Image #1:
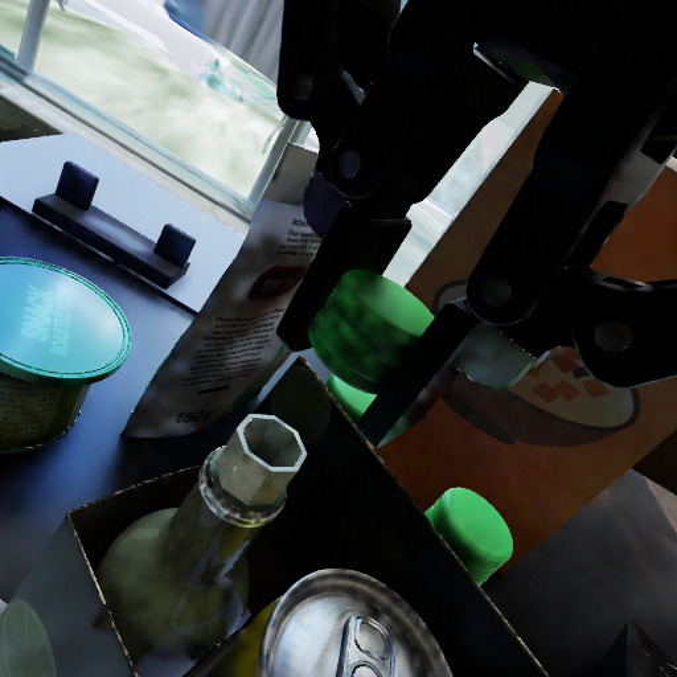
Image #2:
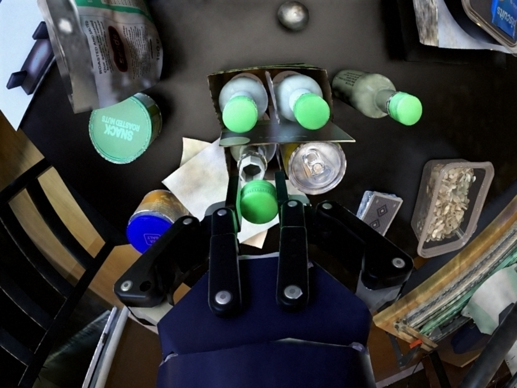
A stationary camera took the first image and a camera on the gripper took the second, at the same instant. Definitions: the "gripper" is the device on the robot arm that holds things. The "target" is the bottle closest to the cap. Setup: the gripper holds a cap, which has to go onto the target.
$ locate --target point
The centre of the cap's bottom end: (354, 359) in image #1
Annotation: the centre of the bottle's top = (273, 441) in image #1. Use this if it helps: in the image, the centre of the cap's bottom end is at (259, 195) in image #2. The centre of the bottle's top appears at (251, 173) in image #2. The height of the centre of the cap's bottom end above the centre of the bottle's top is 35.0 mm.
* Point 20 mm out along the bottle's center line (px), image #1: (309, 388)
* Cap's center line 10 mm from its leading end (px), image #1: (377, 326)
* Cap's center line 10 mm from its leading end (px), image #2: (259, 203)
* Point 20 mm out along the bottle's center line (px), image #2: (251, 185)
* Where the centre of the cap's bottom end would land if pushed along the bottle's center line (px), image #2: (258, 173)
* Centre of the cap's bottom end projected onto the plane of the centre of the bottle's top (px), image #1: (284, 457)
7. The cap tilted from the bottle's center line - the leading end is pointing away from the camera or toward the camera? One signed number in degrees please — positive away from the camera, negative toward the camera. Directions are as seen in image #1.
0.5
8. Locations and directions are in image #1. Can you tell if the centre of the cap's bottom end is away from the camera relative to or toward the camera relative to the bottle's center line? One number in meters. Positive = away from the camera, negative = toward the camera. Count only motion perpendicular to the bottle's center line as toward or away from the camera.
-0.0025
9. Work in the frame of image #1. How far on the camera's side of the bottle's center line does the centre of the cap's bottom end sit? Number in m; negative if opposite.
0.0025
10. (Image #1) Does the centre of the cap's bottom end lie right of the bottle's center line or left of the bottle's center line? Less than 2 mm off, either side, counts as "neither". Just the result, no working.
Right
